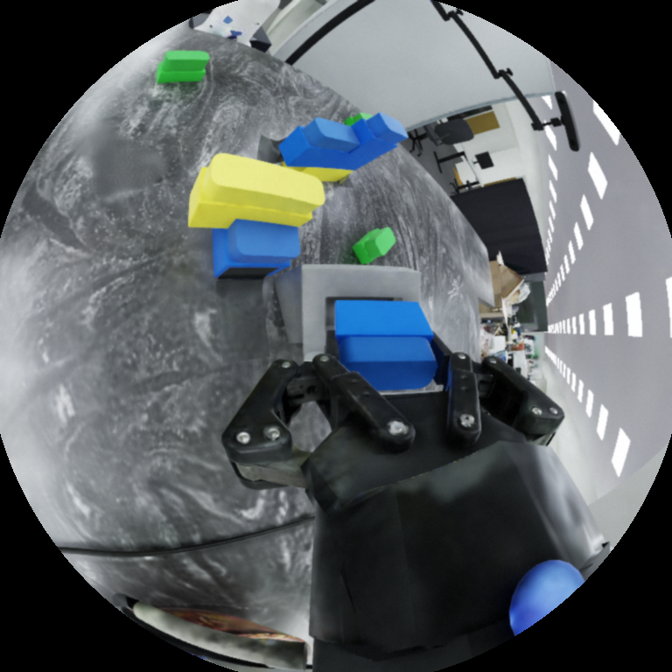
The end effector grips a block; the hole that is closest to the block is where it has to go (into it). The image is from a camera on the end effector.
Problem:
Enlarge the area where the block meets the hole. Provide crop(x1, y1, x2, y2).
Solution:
crop(270, 250, 430, 410)
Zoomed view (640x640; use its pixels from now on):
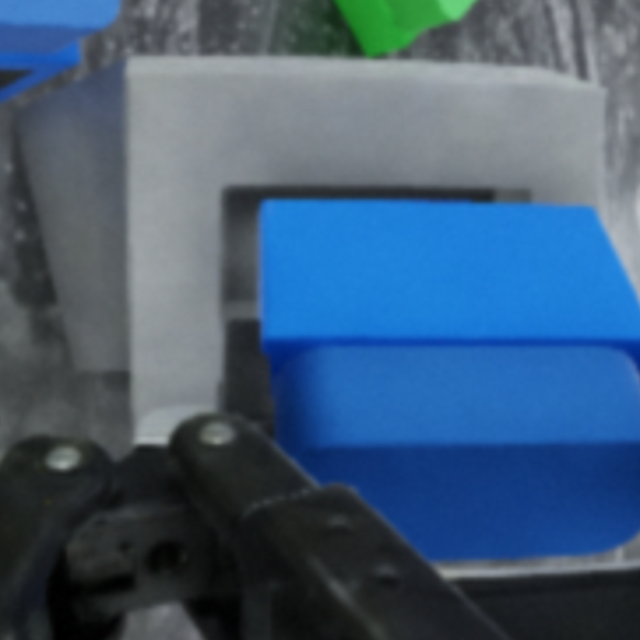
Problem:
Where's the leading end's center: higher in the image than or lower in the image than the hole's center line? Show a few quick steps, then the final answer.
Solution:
Leading end at (424, 269), hole at (378, 263)
Gap along the axis ≈ 13.0 mm
Pushed straight in, it lands at (407, 249)
Its miss has a component of 13.3 px toward the top of the picture
Scale that way ≈ 4.66 px/mm
Offset = 13.3 / 4.66 = 2.9 mm
So: higher
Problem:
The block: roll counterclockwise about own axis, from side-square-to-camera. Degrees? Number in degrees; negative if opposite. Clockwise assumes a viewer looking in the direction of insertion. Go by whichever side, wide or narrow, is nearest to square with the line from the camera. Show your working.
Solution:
Across its leading end, its midline runs from (258, 268) to (580, 271)
Square to the camera, that would run from (265, 306) to (583, 232)
So it's rolled about 17° clockwise
So: -17
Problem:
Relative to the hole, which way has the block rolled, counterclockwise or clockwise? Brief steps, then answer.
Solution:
Across its leading end, its midline runs from (258, 268) to (580, 271)
Matched to the hole, that would run from (259, 263) to (578, 275)
So it's rolled about 2° counterclockwise
So: counterclockwise
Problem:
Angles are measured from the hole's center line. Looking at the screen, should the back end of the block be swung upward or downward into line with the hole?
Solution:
upward
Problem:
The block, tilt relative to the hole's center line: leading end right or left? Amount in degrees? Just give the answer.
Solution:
5° right
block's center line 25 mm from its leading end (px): (444, 356)
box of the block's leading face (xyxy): [258, 198, 596, 331]
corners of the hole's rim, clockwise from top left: (220, 185), (533, 189), (516, 333), (219, 339)
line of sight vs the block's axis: 38°
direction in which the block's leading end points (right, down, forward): [-0.01, -0.66, 0.75]
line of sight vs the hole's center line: 22°
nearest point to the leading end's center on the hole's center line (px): (392, 284)
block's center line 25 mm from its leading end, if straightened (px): (462, 315)
